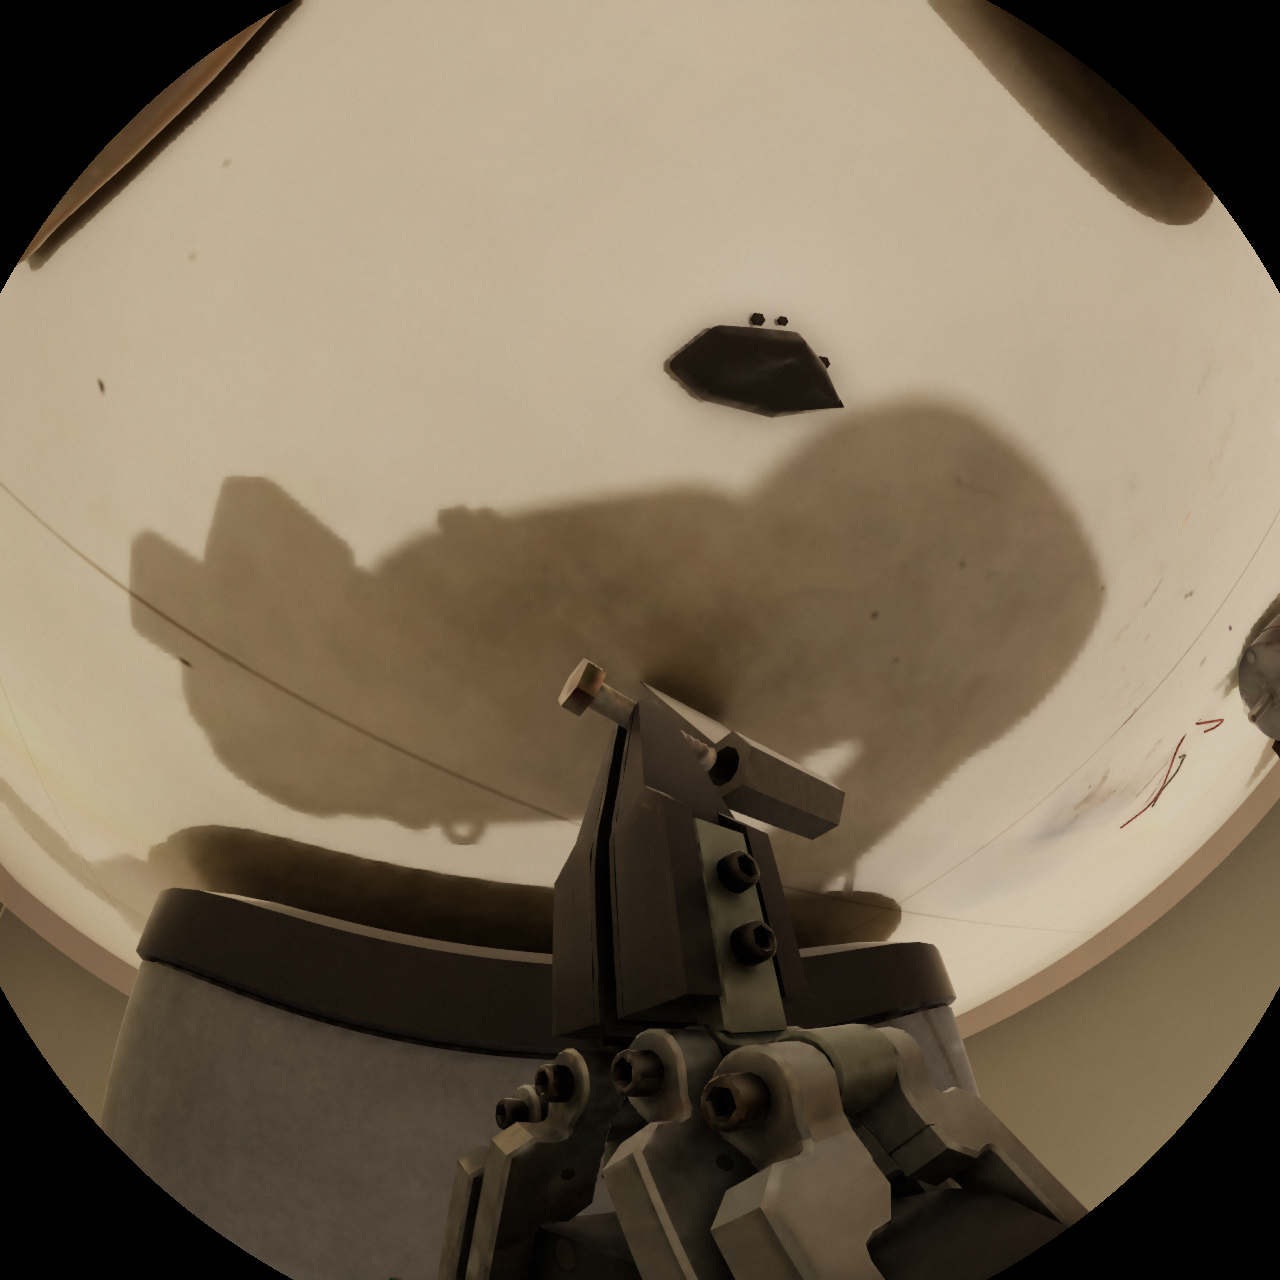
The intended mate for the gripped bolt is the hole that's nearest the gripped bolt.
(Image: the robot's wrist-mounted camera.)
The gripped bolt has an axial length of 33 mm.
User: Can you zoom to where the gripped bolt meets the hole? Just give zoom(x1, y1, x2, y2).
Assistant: zoom(600, 640, 790, 830)
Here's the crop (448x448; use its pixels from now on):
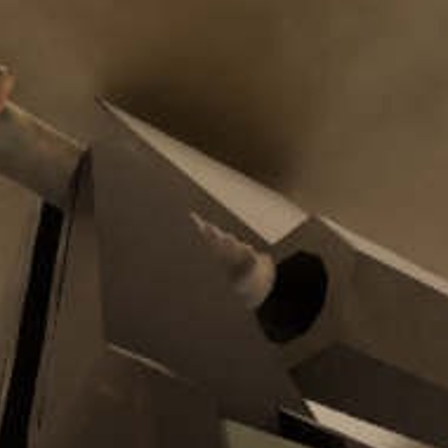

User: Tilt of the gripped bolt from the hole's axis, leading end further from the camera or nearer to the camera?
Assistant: Nearer

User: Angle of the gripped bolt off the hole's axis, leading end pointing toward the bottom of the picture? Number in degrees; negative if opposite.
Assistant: 4

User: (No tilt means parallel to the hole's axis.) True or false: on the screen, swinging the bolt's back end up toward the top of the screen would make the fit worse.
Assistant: True
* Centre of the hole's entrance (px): [291, 297]
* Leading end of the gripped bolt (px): [258, 286]
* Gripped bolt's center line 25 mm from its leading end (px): [23, 150]
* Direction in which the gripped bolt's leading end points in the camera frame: [0.81, 0.52, 0.27]
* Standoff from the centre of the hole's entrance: 4.0 mm
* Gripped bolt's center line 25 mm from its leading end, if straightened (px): [24, 175]
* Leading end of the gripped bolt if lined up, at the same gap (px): [260, 282]
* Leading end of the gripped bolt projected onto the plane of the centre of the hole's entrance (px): [289, 300]
